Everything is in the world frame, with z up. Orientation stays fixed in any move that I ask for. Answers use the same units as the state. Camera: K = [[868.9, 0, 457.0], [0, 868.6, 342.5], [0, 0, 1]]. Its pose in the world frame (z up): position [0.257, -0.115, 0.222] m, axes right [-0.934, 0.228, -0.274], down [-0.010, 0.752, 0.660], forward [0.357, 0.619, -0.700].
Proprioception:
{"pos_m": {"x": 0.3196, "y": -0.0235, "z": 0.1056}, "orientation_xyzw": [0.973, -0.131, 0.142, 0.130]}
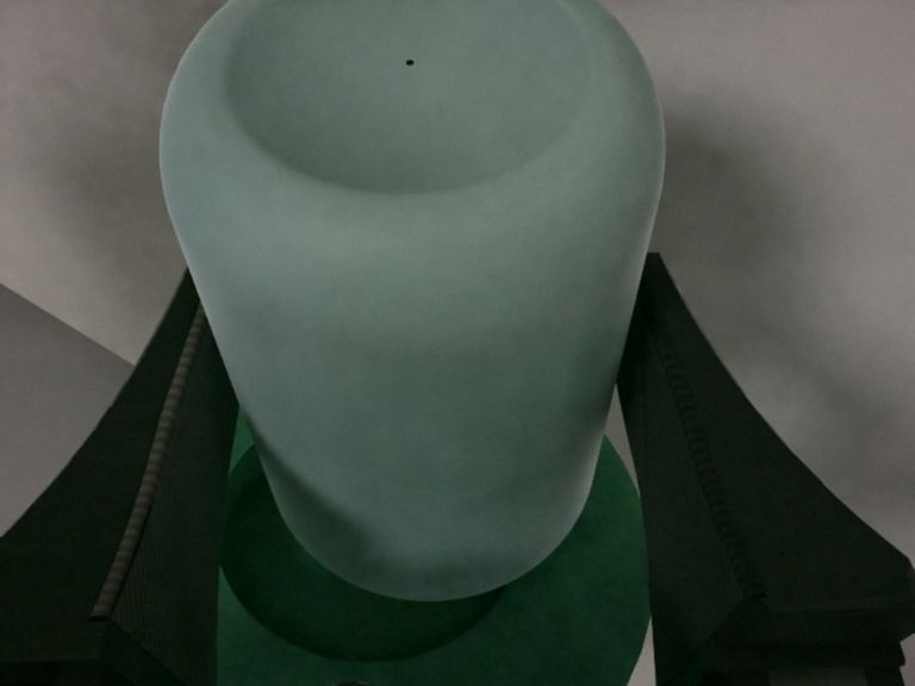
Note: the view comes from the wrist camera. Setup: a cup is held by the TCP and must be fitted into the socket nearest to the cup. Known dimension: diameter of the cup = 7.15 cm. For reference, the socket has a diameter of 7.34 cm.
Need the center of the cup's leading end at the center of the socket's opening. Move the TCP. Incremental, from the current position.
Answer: {"x": 0.0215, "y": 0.0245, "z": 0.0037}
